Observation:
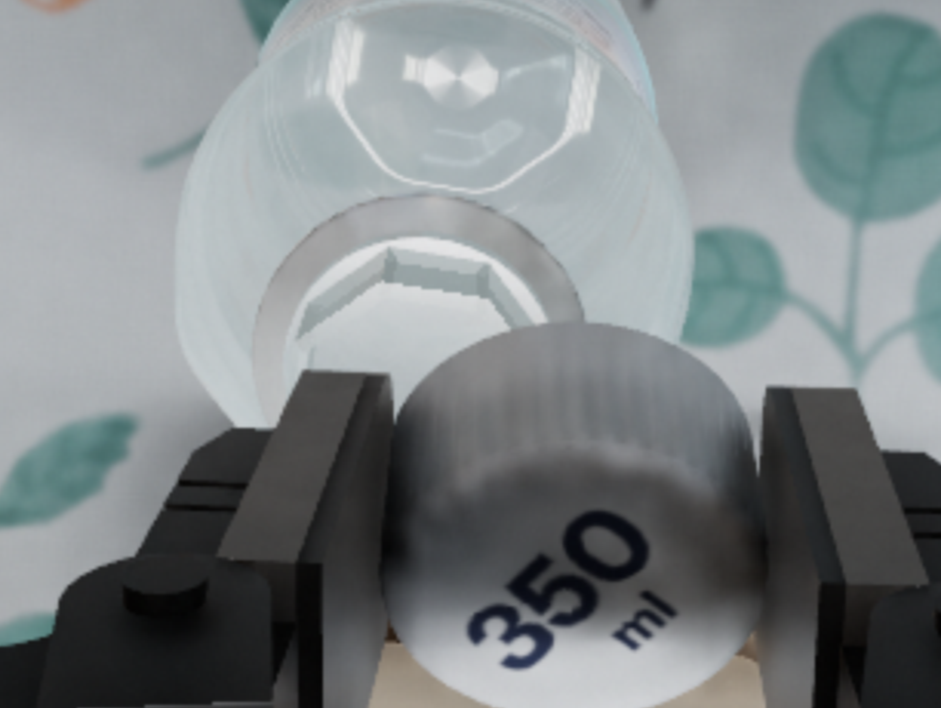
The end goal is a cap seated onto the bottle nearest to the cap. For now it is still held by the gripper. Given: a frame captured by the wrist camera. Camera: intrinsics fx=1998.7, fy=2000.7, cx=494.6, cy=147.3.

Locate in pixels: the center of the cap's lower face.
[569, 462]
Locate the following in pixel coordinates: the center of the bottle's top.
[414, 411]
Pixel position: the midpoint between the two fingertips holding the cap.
[573, 529]
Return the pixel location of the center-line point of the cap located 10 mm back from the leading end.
[573, 552]
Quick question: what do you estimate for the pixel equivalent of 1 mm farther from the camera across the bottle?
10.7
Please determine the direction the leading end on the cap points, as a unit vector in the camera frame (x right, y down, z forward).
[0.00, -0.56, 0.83]
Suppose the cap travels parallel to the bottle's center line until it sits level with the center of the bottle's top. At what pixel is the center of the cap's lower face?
[564, 398]
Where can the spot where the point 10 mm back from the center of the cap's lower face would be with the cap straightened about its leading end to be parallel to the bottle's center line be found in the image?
[573, 511]
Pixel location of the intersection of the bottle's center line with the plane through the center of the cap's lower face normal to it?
[405, 476]
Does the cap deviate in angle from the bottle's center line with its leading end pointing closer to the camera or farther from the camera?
Closer
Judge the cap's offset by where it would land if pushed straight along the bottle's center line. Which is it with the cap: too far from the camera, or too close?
Too close to the camera, 2 mm.
